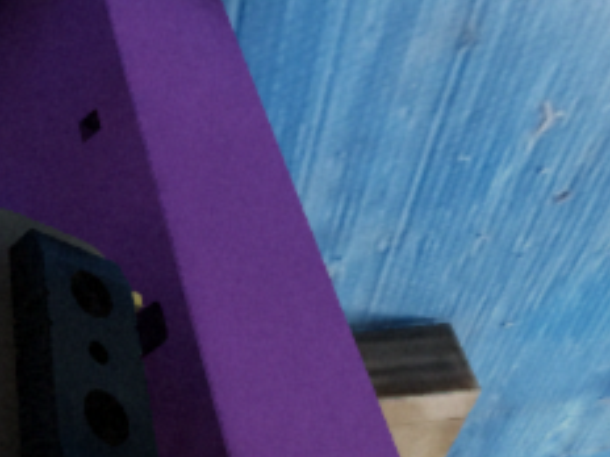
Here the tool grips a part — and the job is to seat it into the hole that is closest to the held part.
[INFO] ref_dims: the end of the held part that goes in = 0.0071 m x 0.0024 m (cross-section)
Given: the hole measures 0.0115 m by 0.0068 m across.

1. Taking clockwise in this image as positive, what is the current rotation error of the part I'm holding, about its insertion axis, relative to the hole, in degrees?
+9°
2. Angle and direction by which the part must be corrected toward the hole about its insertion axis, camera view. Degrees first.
9° counterclockwise
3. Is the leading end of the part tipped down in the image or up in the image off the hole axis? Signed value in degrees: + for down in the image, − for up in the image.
-2
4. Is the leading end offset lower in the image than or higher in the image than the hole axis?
Higher
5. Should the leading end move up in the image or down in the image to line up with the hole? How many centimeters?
Down, 0.3 cm
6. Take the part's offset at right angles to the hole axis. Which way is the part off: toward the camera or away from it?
Away from the camera, 2 mm.
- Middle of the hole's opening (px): (137, 337)
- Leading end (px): (132, 311)
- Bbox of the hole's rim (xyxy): [106, 297, 169, 376]
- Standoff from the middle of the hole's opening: 0.0 cm
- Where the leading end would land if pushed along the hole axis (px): (134, 311)
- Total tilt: 4 degrees
